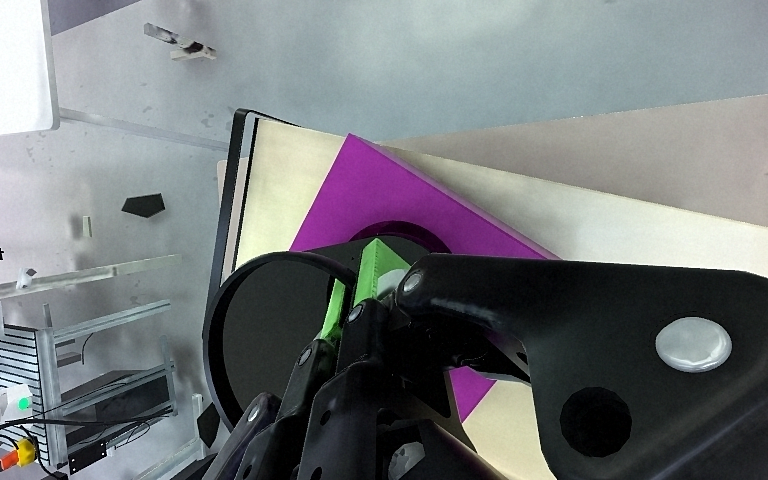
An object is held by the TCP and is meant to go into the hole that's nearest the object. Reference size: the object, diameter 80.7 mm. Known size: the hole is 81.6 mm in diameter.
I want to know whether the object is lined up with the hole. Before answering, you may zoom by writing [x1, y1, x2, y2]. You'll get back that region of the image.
[280, 140, 620, 480]
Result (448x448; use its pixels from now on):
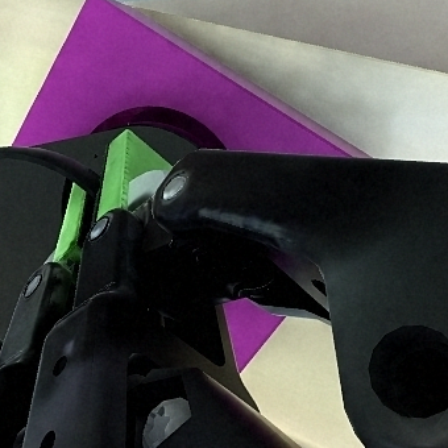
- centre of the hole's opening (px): (150, 198)
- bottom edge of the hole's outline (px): (150, 287)
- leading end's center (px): (149, 212)
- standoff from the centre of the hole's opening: 1.1 mm
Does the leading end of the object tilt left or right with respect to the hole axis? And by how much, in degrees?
0°
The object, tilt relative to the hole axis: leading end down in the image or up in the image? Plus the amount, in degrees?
0°
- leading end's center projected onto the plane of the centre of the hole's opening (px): (150, 211)
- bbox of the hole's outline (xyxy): [70, 105, 244, 288]
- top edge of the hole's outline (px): (151, 105)
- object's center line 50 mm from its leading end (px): (98, 246)
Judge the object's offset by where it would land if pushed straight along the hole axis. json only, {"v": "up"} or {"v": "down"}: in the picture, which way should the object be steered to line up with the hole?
{"v": "up"}
